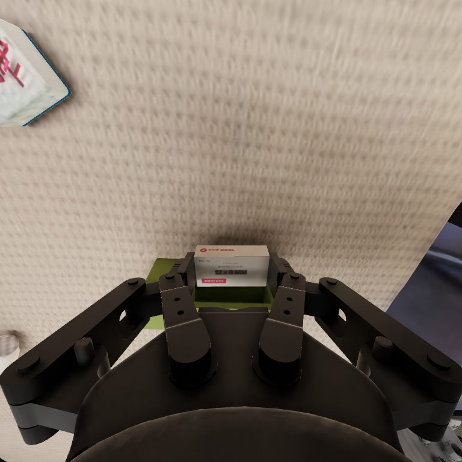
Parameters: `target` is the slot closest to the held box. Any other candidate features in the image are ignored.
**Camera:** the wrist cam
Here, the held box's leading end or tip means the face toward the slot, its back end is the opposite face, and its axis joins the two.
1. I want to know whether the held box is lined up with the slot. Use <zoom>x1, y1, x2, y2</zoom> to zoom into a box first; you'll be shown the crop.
<zoom>170, 200, 310, 340</zoom>
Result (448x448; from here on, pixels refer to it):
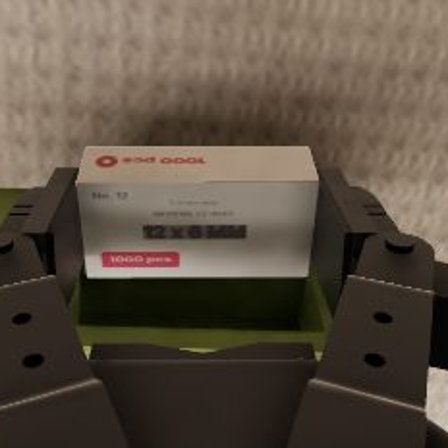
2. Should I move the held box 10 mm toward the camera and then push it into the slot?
No. Swing the held box's back end 4° right, pivoting on its leading end. Then make that move, and guide it straight in.
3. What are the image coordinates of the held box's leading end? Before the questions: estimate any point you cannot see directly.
(197, 257)
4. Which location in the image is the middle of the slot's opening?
(196, 295)
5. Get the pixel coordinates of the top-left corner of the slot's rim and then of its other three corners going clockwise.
(78, 262), (308, 270), (325, 332), (67, 325)
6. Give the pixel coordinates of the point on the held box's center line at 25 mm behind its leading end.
(197, 179)
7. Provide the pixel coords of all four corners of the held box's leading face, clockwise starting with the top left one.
(94, 237), (298, 237), (308, 278), (86, 278)
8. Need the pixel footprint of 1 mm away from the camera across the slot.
3.0
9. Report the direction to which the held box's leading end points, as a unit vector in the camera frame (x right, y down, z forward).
[0.00, 0.87, 0.49]
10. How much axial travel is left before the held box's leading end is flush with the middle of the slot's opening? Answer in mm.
3 mm
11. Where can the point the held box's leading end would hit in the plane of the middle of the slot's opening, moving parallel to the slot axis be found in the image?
(196, 266)
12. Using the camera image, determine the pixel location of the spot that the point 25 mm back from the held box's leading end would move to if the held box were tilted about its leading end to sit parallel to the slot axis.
(204, 179)
